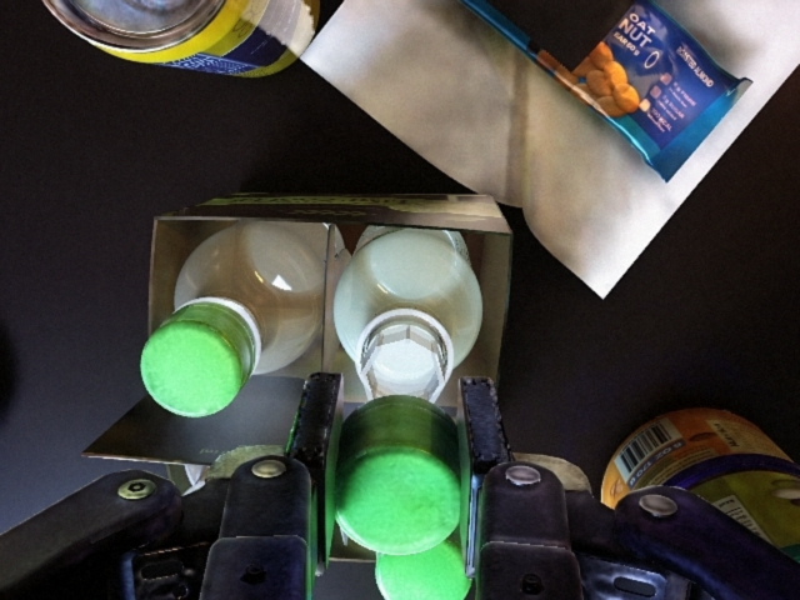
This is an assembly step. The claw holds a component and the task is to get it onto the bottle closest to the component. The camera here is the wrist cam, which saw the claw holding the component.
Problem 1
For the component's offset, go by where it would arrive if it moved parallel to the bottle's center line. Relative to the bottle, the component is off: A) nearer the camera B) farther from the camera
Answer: B

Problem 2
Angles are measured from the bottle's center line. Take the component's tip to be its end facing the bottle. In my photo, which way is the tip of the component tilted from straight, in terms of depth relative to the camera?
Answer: Toward the camera

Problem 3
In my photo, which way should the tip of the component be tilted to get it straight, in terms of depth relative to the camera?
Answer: Away from the camera
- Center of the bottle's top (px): (402, 379)
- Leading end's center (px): (399, 450)
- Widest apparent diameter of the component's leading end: 128 px
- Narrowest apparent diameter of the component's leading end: 109 px
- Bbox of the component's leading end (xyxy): [335, 394, 463, 503]
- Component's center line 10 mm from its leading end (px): (398, 479)
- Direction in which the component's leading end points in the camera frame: [0.02, -0.37, 0.93]
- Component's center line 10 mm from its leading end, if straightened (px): (397, 471)
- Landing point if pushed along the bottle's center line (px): (403, 389)
